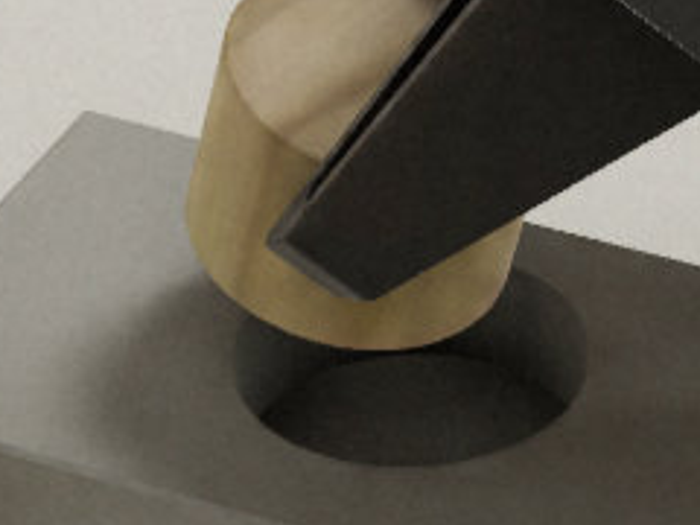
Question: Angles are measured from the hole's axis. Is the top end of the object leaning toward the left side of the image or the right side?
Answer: Right side

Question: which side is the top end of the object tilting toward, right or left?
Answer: right

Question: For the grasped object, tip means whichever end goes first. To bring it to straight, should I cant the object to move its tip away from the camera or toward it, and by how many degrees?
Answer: Tip toward the camera, 8°

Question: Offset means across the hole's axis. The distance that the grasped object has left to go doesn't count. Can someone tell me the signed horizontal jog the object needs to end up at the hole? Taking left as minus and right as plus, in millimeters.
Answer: +5.5 mm

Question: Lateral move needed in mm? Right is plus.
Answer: 5.5 mm

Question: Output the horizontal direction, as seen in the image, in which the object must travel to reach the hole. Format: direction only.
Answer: right

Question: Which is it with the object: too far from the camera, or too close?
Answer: Too far from the camera, 3.6 mm.

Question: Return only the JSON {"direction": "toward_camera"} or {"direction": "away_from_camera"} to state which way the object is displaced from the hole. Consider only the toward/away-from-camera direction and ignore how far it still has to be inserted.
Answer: {"direction": "away_from_camera"}
